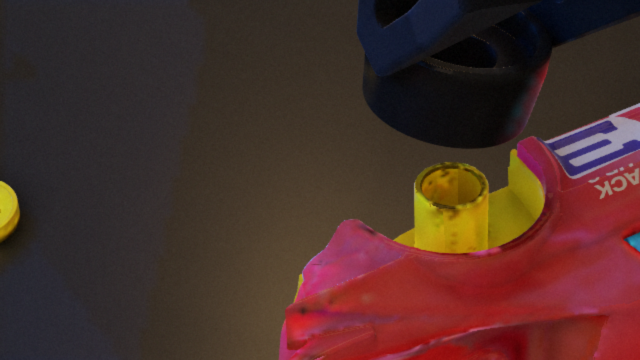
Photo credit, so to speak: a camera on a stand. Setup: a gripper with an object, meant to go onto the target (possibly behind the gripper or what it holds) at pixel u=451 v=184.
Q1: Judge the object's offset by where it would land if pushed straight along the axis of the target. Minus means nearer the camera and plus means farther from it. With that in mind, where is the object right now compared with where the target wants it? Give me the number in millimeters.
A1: +2.8 mm
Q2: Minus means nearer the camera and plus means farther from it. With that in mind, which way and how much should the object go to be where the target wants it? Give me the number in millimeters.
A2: -2.8 mm
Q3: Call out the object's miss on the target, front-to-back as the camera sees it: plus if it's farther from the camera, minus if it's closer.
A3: +2.8 mm
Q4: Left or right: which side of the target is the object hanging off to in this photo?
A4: left
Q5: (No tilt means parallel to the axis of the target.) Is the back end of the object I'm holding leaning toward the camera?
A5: No.
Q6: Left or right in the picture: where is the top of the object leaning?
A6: Right
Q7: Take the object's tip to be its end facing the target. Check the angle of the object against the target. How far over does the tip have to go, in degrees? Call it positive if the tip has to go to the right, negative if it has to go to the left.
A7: +11°
